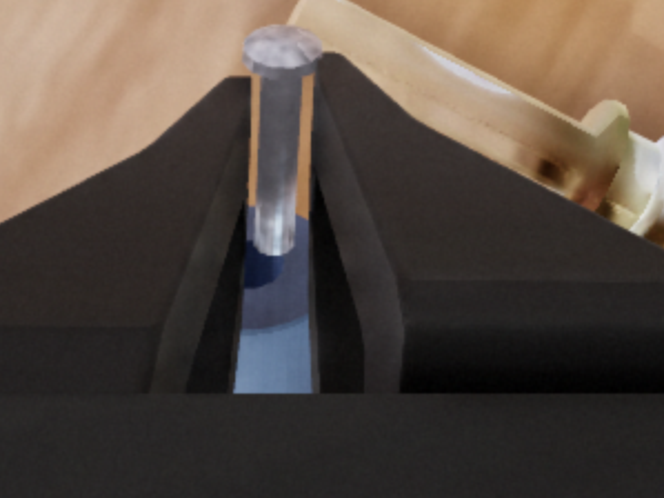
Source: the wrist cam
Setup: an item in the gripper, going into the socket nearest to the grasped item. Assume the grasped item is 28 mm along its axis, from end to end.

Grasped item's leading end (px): (273, 242)
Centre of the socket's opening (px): (246, 263)
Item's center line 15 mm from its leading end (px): (278, 135)
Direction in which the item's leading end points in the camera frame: [-0.09, 0.89, 0.45]
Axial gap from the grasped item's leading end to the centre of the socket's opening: 7 mm
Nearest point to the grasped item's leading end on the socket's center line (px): (247, 215)
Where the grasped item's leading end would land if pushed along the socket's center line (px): (272, 290)
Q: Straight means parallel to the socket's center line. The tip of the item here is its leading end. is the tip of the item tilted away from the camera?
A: yes
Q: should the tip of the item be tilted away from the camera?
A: no
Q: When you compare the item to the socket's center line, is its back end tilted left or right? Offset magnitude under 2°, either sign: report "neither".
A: neither
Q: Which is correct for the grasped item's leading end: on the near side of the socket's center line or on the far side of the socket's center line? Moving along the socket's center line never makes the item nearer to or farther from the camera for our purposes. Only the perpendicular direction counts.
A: Near side
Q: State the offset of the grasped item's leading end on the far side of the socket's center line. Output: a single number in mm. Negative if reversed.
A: -5
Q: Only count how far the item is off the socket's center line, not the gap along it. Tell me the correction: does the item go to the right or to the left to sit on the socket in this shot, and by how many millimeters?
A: To the left, 3 millimeters
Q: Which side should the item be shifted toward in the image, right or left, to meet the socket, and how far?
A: Left, 3 mm
